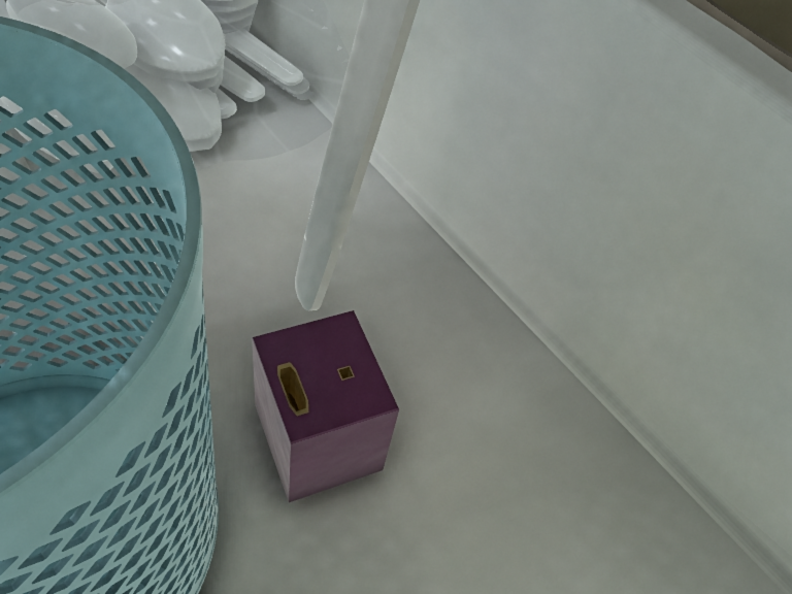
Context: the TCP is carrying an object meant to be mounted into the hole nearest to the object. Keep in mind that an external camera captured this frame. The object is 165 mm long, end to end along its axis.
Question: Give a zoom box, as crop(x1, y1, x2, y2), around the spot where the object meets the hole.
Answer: crop(80, 140, 450, 510)
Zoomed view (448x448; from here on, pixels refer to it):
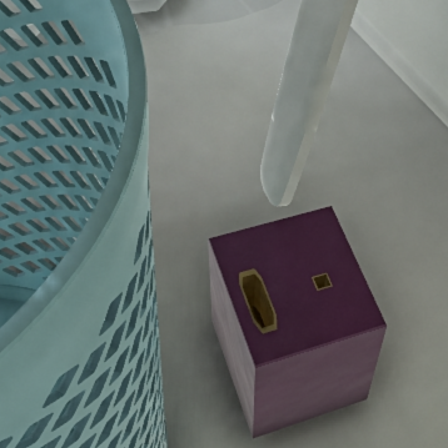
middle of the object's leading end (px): [271, 196]
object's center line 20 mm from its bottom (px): [302, 91]
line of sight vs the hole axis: 30°
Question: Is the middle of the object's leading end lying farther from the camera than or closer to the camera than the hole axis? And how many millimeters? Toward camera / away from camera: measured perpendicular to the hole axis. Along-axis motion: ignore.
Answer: 1 mm closer
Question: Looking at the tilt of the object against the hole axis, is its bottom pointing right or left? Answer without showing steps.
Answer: left
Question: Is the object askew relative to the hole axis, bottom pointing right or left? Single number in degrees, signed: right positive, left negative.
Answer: -11
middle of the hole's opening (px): [258, 300]
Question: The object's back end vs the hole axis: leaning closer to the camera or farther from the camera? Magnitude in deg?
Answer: 15° farther
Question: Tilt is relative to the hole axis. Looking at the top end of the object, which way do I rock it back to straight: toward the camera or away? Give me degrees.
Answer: Toward the camera, 15°
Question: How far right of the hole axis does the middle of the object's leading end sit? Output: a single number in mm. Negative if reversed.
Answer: 2
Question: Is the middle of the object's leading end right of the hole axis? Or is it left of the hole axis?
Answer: right
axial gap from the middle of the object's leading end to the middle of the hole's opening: 35 mm
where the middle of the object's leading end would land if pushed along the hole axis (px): [266, 305]
